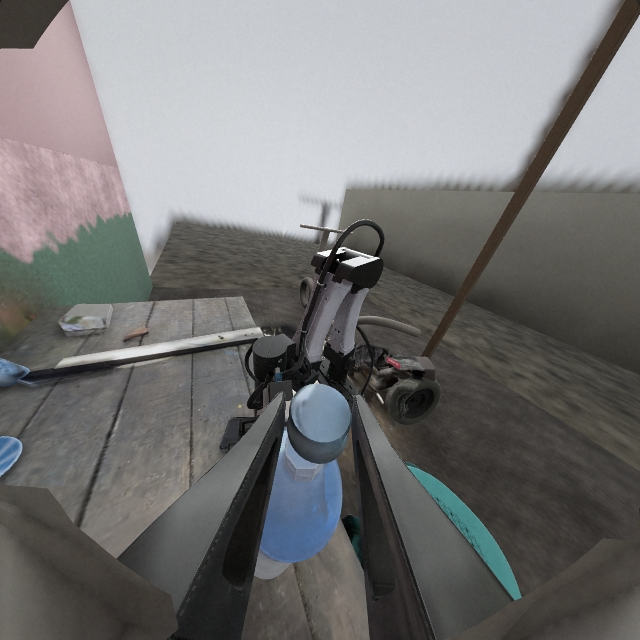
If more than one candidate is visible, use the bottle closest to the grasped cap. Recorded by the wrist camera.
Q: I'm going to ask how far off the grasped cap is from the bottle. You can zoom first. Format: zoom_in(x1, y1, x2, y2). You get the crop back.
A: zoom_in(230, 410, 380, 560)
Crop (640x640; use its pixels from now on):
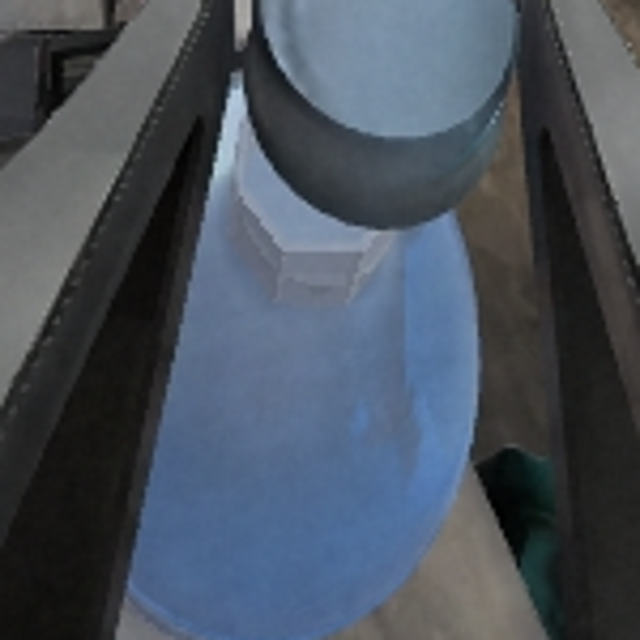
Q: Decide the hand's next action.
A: Tilt the grasped cap's rear end 7° further from the camera, pivoting on its leading end. Move the grasped cap 3.7 mm to the left and 4.5 mm further from the camera. Then slide it straight on.
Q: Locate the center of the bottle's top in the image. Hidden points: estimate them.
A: (326, 149)
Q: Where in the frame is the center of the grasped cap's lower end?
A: (374, 74)
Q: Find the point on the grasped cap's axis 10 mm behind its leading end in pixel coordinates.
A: (385, 38)
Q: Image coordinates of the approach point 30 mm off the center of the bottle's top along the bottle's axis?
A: (356, 33)
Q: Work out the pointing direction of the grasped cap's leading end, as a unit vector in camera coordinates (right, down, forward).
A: [-0.15, 0.79, 0.60]
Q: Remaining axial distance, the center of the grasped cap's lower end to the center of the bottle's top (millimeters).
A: 29.7 mm
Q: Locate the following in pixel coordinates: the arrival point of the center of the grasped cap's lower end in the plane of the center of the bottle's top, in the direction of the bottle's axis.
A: (341, 188)
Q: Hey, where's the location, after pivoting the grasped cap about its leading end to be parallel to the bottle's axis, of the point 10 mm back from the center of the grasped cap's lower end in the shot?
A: (387, 28)
